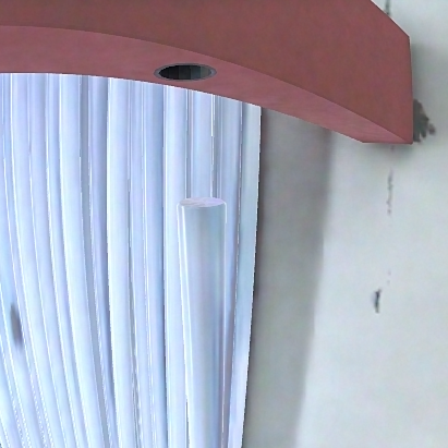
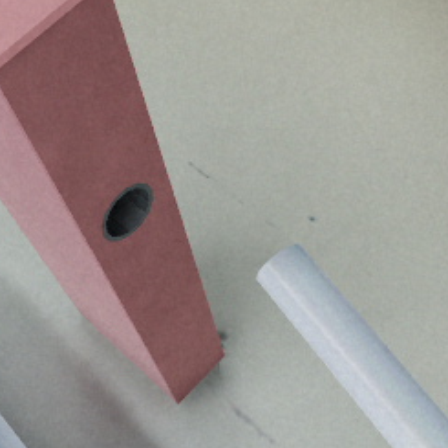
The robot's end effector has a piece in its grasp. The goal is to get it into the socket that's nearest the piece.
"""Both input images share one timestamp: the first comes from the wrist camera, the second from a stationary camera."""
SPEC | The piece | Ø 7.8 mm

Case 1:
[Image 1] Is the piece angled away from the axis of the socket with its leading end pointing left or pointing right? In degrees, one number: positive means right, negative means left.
-1
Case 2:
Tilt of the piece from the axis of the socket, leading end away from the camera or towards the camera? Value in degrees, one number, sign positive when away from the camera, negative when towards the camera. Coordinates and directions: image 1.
-15
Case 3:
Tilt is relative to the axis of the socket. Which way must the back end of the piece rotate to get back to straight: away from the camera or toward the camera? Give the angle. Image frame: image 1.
Toward the camera, 15°
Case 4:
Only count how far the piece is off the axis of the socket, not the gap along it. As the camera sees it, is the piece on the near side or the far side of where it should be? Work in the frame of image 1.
the near side
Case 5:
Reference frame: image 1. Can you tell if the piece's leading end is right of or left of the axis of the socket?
Right
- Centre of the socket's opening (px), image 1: (185, 72)
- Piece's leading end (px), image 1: (201, 201)
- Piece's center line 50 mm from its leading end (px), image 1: (205, 426)
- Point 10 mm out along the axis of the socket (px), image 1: (186, 123)
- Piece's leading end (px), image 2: (277, 261)
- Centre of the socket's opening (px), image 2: (127, 212)
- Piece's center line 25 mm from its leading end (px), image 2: (398, 407)
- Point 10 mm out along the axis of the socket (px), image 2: (172, 248)
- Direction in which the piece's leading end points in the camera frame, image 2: [-0.58, -0.75, 0.32]
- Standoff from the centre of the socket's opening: 25 mm
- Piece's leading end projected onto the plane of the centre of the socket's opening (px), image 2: (155, 171)
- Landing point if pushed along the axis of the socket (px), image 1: (199, 58)
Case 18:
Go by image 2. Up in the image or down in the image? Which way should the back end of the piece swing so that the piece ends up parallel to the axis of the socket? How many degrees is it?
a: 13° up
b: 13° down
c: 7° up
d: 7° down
a
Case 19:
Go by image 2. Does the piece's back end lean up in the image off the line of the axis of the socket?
No
